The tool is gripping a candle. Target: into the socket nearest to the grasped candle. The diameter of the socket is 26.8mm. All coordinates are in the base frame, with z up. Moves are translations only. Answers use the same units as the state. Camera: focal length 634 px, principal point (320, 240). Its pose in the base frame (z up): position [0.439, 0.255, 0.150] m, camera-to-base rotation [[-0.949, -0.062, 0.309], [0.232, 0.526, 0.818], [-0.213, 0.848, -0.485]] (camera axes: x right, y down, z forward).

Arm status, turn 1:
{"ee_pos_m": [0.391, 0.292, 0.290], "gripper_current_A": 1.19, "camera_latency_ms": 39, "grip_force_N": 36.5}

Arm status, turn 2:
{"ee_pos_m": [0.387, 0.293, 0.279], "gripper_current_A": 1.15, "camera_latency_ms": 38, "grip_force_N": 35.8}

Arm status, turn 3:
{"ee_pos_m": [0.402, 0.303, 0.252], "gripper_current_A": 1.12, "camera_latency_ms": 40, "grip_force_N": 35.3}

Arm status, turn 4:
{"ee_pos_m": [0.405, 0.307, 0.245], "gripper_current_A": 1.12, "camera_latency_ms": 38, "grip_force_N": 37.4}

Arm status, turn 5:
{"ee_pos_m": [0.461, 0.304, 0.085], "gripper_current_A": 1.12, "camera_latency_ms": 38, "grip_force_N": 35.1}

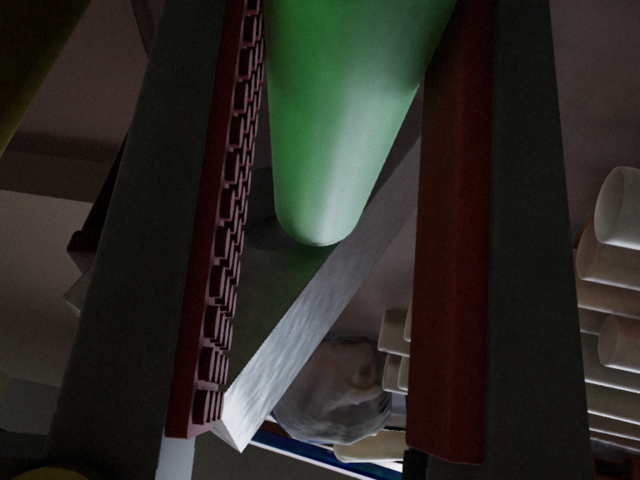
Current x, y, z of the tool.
[0.461, 0.304, 0.085]
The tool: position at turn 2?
[0.387, 0.293, 0.279]
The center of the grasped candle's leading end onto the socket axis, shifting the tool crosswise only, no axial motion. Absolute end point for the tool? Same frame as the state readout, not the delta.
[0.473, 0.301, 0.086]
